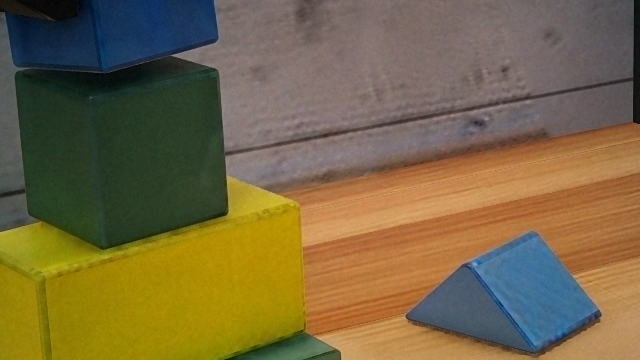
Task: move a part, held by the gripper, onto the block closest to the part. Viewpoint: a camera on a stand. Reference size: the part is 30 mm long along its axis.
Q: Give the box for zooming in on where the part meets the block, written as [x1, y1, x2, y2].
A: [0, 0, 350, 350]
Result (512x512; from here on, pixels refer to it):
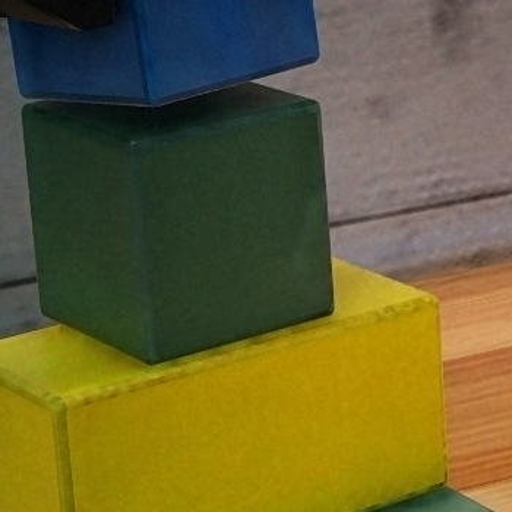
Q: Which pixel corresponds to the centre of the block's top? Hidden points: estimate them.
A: (169,101)
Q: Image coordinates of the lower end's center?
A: (170,81)
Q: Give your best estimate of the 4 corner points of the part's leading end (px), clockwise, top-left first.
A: (16,100), (187,56), (325,62), (152,109)
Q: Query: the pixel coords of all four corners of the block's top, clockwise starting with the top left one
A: (15,102), (204,63), (324,99), (129,142)
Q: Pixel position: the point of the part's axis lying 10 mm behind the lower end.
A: (159,6)
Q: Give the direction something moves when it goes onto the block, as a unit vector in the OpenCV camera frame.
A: [0.05, 0.95, 0.30]
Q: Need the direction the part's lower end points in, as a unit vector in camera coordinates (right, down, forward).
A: [0.12, 0.96, 0.23]
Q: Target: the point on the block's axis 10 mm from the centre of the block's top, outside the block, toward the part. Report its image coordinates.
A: (162,26)
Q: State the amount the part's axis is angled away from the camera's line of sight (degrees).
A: 81°
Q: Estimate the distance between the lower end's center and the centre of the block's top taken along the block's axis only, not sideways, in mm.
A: 2.6 mm
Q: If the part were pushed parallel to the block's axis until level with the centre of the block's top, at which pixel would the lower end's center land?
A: (172,101)
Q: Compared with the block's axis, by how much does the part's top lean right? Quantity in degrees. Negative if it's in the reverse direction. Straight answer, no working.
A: -4
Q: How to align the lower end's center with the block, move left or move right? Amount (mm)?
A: left, 0.4 mm
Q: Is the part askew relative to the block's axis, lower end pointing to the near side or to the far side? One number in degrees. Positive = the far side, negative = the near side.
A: -5
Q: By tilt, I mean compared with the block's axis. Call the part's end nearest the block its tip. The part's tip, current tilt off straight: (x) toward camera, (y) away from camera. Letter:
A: x
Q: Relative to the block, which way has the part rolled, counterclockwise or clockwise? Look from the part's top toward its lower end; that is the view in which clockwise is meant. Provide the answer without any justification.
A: counterclockwise
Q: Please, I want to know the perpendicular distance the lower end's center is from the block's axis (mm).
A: 0.5 mm
